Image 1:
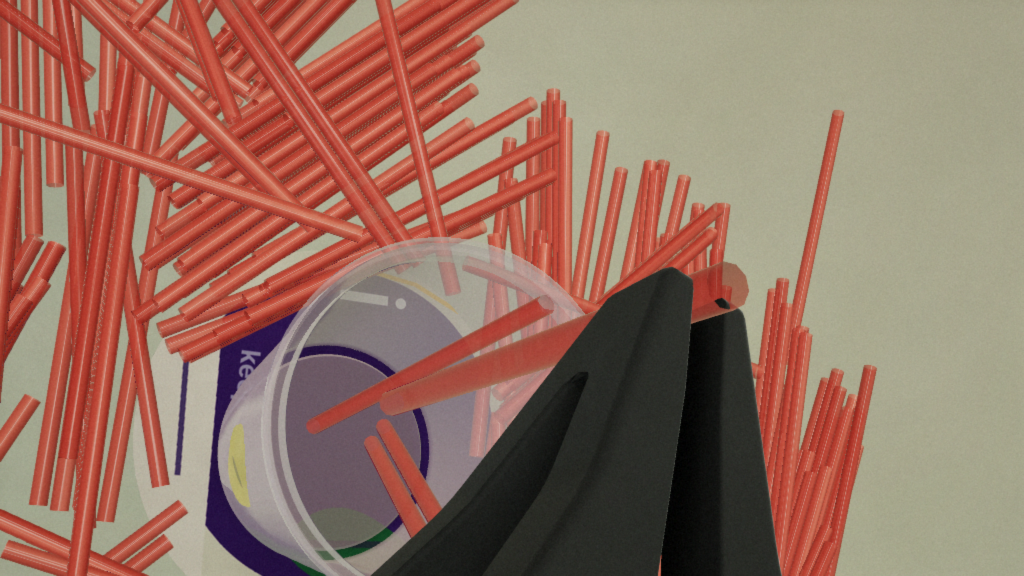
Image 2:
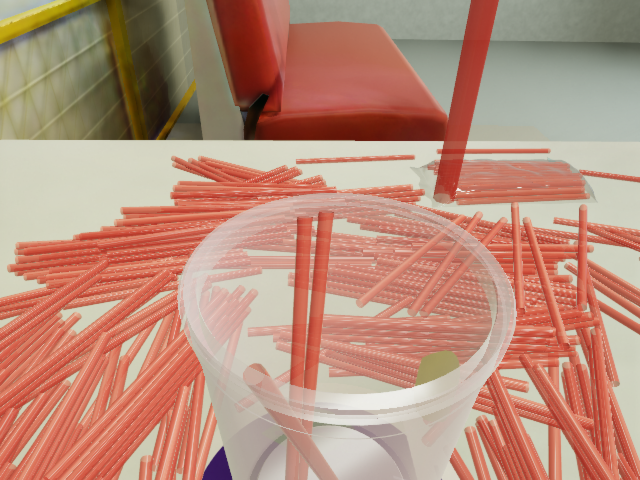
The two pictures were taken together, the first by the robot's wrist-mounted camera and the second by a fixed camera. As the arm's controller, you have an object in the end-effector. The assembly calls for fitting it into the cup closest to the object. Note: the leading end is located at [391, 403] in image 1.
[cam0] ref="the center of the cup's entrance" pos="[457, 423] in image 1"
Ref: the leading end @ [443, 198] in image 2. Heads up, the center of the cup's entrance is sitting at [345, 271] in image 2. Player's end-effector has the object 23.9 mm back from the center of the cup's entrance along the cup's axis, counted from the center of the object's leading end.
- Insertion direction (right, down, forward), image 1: [-0.40, 0.19, 0.90]

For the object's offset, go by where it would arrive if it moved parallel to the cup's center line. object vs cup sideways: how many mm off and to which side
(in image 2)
23.7 mm, right

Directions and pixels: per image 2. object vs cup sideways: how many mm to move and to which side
23.7 mm, left
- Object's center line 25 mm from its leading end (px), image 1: [429, 389]
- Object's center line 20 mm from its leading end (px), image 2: [459, 124]
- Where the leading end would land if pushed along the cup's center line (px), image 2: [429, 270]
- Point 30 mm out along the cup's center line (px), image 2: [351, 177]

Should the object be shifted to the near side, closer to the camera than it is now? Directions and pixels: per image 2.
Yes

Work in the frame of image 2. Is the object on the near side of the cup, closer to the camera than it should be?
No
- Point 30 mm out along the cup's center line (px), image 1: [506, 412]
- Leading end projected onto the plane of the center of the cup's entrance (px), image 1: [361, 412]

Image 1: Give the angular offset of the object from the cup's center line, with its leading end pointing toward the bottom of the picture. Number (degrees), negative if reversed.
+1

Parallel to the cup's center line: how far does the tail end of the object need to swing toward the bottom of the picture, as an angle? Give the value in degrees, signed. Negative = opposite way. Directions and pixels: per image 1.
+1
